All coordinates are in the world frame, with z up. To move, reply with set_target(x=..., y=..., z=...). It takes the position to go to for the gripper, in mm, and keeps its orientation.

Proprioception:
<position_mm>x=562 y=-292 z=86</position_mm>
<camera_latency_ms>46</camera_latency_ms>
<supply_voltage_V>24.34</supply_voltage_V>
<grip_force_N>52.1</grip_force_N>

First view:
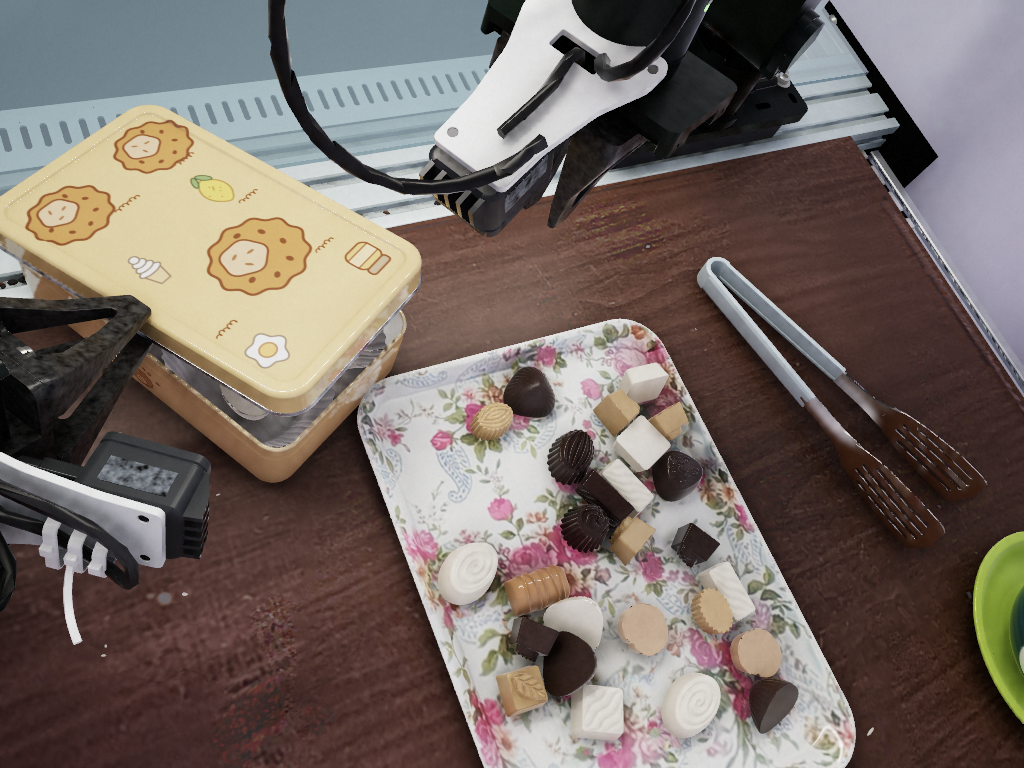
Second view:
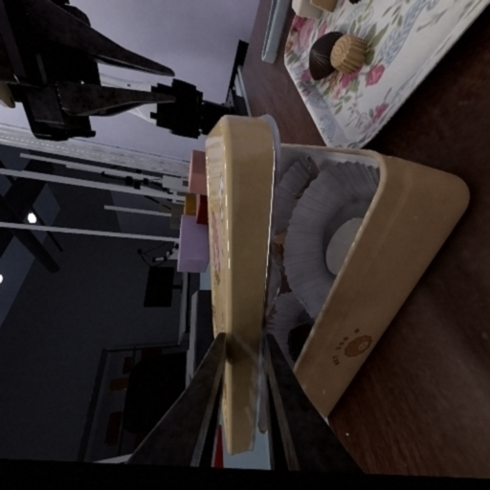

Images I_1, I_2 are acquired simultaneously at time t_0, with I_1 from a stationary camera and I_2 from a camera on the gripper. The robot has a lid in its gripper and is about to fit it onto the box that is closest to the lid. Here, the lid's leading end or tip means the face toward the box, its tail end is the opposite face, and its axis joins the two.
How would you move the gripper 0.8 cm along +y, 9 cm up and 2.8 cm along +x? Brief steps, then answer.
Now at x=562 y=-292 z=86
Move by x=28 y=8 z=90
x: 562 + 28 = 590
y: -292 + 8 = -284
z: 86 + 90 = 176
Final answer: set_target(x=590, y=-284, z=176)
